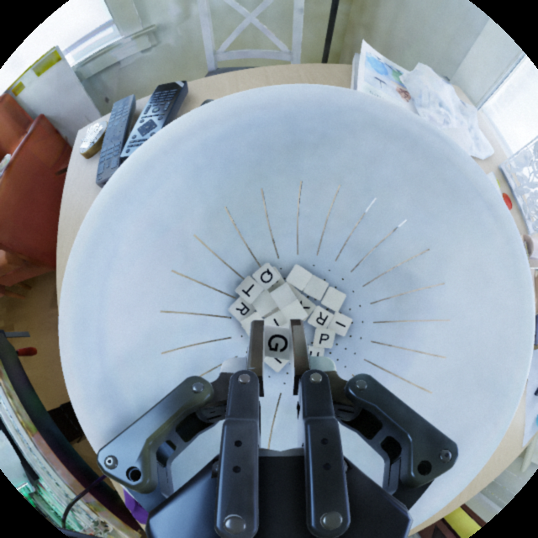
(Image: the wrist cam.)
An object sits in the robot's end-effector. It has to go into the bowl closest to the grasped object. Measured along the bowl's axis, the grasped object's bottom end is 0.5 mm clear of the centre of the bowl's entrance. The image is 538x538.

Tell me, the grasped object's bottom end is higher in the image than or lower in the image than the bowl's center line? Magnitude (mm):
4 mm lower
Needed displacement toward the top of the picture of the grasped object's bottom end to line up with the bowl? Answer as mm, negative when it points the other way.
+4
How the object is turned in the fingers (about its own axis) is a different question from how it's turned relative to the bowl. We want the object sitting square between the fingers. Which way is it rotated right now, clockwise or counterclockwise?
Right now it's rotated clockwise, by 10.5°.
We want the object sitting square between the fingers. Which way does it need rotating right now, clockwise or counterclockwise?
It needs rotating counterclockwise, by 10.5°.
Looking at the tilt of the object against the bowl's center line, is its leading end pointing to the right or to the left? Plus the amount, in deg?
Hard to tell from this view: somewhere between 23.0° left and 8.0° right. A closer look or another angle would help.
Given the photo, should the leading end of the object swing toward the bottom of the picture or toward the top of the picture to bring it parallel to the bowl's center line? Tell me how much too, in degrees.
Hard to tell from this view: probably between 5.0° up and 26.0° down. A closer look or another angle would help.
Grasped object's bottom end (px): (277, 341)
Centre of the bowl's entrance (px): (320, 334)
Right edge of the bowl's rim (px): (450, 321)
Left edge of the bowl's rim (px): (155, 330)
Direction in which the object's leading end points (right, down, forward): [0.01, 0.13, 0.99]
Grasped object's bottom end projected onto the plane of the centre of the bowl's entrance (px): (277, 341)
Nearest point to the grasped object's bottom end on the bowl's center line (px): (320, 334)
